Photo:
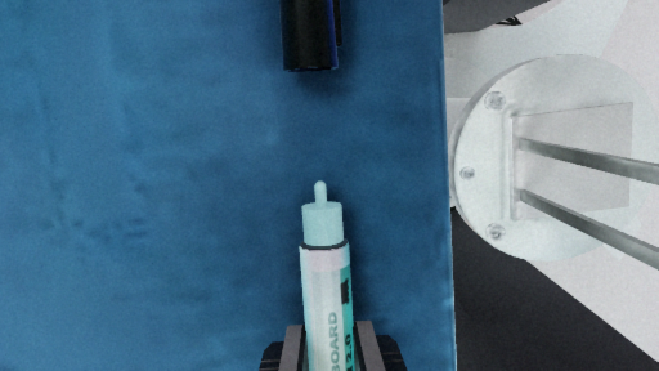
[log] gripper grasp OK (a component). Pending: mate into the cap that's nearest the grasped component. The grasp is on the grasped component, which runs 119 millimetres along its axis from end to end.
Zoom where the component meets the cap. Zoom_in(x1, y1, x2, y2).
zoom_in(170, 0, 480, 310)
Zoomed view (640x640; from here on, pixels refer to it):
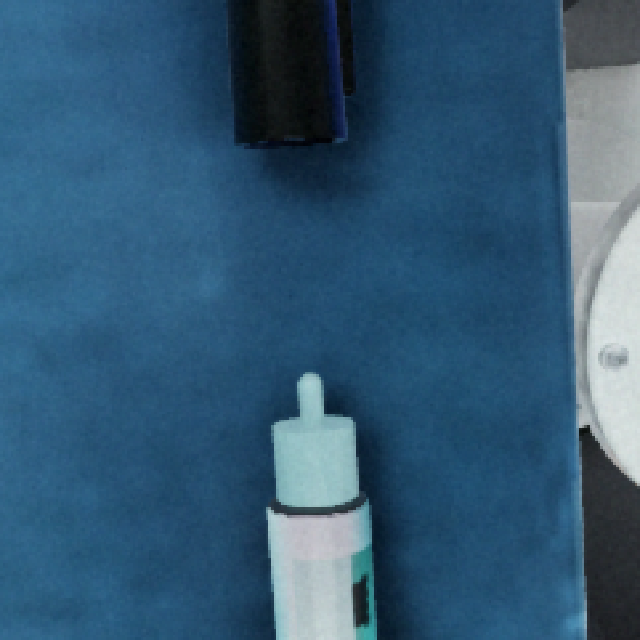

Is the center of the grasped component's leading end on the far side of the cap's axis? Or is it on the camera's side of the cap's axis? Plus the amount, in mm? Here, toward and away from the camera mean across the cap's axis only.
Hard to tell from this view: somewhere between 8.0 mm to the camera's side and 15.0 mm to the far side. A closer look or another angle would help.
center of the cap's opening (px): (290, 143)
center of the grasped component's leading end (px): (309, 372)
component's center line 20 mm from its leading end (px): (318, 500)
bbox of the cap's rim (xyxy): [242, 138, 338, 147]
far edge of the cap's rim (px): (290, 146)
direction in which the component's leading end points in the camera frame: [-0.06, -0.99, -0.15]
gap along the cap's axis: 33.5 mm
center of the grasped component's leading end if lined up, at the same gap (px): (307, 372)
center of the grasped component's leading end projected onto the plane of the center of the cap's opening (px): (292, 143)
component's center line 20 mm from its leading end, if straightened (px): (318, 497)
